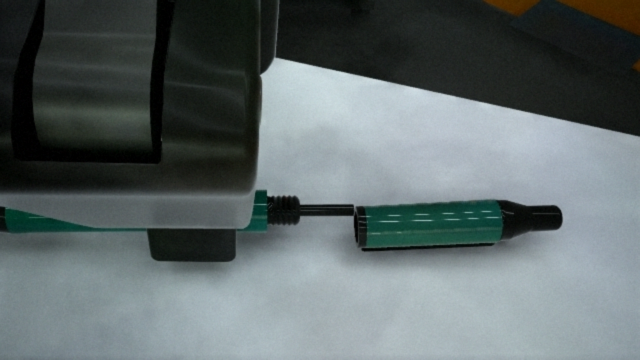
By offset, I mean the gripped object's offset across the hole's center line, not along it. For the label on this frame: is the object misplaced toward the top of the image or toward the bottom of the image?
Top

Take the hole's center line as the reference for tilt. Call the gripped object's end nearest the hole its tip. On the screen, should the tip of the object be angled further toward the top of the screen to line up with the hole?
Yes

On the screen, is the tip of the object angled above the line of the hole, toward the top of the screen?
No

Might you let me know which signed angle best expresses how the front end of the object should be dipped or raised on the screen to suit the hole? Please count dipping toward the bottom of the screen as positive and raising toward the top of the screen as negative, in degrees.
-2°

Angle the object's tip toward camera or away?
toward

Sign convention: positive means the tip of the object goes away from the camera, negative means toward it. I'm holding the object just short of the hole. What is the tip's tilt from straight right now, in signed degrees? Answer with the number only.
3

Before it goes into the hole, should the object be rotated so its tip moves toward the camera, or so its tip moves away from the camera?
It should be rotated so its tip moves toward the camera.
